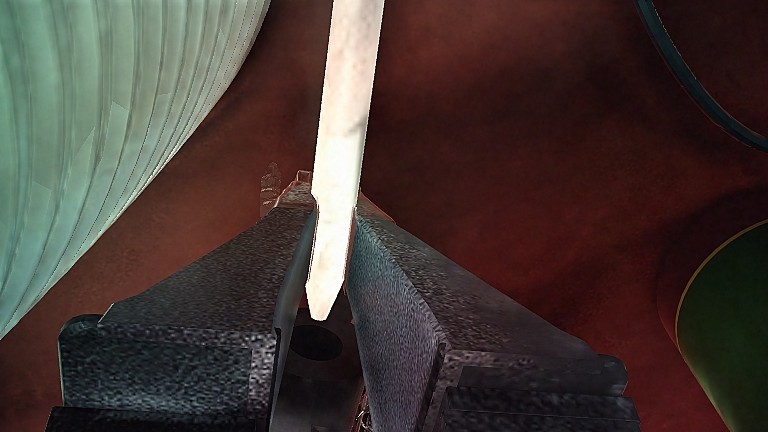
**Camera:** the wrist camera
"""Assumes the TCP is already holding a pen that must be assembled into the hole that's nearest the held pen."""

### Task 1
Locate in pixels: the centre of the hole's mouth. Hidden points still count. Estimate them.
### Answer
(314, 342)
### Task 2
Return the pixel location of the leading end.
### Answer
(318, 316)
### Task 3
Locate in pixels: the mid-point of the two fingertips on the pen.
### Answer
(330, 201)
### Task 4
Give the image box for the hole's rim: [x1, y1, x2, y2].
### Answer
[286, 324, 343, 360]
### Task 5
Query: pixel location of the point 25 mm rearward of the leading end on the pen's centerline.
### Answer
(332, 212)
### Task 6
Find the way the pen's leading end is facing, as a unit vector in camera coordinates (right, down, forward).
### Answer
[-0.14, 0.93, 0.34]
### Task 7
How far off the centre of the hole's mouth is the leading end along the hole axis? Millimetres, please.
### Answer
3.3 mm
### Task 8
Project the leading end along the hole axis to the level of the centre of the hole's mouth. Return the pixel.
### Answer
(315, 328)
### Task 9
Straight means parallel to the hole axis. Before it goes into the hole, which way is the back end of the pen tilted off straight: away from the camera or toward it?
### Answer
The back end is tilted 7° away from the camera.
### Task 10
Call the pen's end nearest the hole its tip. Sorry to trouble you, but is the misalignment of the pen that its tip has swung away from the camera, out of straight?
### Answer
No
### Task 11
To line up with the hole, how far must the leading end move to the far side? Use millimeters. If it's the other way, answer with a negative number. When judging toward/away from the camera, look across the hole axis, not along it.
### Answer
-5.1
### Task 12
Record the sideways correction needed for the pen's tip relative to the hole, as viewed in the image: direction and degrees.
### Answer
Left, 6°
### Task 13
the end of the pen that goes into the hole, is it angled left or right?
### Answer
right
